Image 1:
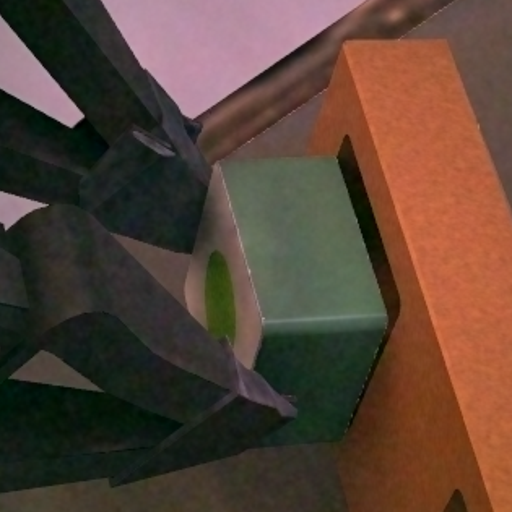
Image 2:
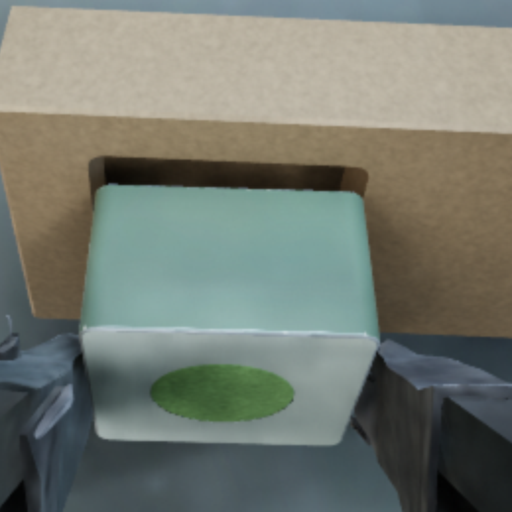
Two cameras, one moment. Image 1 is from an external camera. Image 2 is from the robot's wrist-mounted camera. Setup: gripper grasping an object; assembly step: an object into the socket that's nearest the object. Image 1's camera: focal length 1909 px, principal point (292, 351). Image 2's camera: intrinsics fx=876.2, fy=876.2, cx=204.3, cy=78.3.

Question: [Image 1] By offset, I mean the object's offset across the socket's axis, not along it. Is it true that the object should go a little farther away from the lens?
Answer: No
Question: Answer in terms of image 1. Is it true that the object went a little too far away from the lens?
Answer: Yes
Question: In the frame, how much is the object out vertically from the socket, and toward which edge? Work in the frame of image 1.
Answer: 2.5 mm, toward the bottom edge
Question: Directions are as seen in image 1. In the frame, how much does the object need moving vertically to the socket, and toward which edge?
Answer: 2.5 mm, toward the top edge
